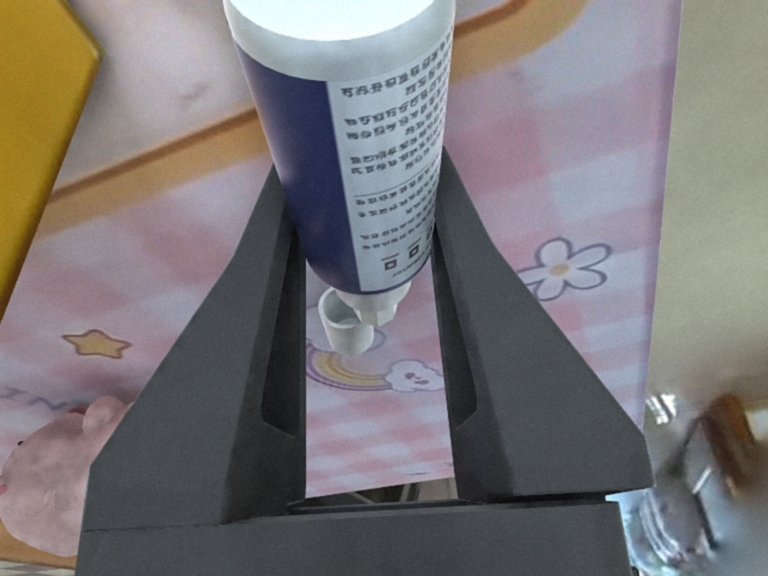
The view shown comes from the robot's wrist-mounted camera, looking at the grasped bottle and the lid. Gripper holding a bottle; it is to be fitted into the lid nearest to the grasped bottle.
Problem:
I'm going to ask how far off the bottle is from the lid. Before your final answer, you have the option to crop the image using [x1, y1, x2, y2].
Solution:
[230, 140, 500, 410]
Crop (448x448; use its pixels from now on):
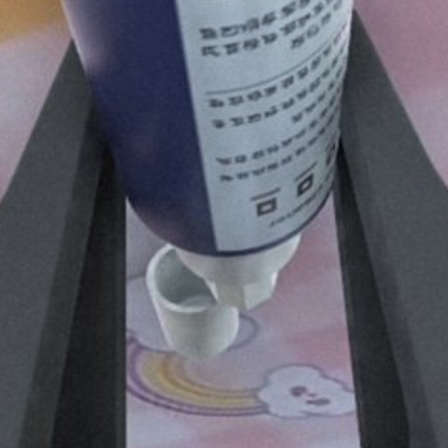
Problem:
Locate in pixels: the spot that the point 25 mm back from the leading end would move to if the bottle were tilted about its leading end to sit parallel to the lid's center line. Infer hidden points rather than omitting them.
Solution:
(233, 197)
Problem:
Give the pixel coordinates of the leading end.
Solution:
(241, 276)
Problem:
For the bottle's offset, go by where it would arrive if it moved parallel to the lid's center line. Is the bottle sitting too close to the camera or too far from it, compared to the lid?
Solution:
Too close
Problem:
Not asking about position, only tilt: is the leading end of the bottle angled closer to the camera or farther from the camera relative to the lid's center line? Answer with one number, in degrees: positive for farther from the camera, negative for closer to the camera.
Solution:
8
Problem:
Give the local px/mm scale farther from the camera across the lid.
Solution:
4.1
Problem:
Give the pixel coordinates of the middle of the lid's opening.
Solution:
(191, 273)
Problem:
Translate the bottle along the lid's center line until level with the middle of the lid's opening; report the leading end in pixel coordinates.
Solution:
(244, 304)
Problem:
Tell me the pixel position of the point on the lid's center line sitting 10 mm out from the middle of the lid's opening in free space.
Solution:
(185, 246)
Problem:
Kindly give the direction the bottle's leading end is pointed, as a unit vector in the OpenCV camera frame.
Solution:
[0.03, 0.43, 0.90]
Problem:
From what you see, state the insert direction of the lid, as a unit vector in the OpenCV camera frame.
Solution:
[0.04, 0.56, 0.83]
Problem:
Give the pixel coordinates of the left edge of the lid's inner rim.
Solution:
(153, 279)
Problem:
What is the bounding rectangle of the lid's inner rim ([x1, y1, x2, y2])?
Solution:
[154, 243, 228, 306]
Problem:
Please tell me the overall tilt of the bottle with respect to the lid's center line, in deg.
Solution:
8
